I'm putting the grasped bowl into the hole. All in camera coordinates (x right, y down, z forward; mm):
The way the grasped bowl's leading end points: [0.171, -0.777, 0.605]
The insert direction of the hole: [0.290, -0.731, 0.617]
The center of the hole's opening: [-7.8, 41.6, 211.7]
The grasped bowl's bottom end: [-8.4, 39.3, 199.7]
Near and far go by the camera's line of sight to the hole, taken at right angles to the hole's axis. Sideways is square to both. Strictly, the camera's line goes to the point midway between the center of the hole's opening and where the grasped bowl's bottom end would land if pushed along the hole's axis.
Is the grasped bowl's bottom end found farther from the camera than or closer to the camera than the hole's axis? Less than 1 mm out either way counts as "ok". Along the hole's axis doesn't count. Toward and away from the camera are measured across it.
Closer

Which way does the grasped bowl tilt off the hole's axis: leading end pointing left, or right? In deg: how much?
Left, 7°

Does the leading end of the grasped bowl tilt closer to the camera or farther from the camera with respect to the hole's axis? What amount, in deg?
Closer, 1°
